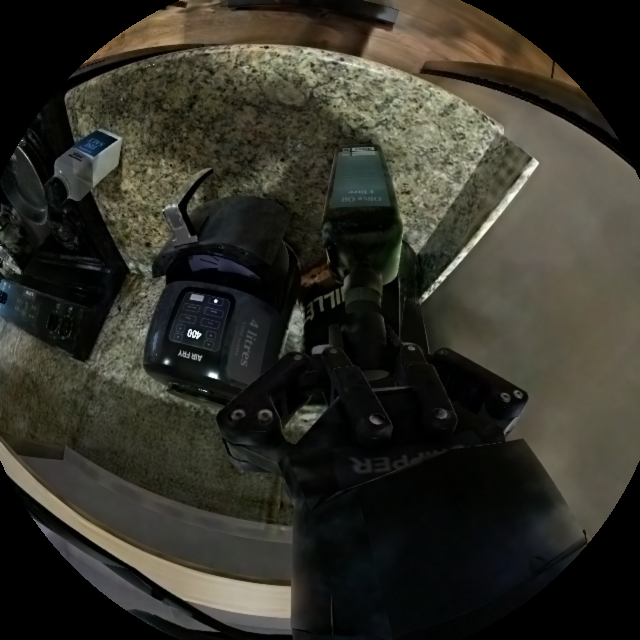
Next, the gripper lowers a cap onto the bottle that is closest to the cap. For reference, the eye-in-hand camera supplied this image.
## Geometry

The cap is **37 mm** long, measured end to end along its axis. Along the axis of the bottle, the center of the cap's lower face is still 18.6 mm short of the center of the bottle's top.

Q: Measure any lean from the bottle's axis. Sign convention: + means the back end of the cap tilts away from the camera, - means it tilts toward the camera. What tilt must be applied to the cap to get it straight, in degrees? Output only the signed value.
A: -4
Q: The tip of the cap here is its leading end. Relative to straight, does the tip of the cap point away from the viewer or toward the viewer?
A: toward
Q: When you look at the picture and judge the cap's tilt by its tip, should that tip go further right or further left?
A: The tip should go further right.
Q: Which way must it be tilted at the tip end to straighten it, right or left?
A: right
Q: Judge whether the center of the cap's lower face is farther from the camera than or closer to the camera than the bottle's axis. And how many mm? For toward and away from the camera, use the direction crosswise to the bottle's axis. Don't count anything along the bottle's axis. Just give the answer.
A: 13 mm closer
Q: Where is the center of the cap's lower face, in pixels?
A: (361,322)
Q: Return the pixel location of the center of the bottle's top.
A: (362,310)
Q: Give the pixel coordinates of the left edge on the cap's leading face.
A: (338,323)
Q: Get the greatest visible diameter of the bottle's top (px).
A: 36
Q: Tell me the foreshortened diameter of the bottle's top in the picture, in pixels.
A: 20
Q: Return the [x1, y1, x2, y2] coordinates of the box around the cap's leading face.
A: [338, 310, 383, 331]
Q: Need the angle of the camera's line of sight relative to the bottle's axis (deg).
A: 57
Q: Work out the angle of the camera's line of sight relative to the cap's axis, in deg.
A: 64
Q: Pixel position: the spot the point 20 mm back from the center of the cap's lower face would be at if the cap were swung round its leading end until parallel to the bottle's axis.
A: (360,349)
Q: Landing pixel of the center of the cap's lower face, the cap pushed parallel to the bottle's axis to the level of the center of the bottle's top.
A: (361,299)
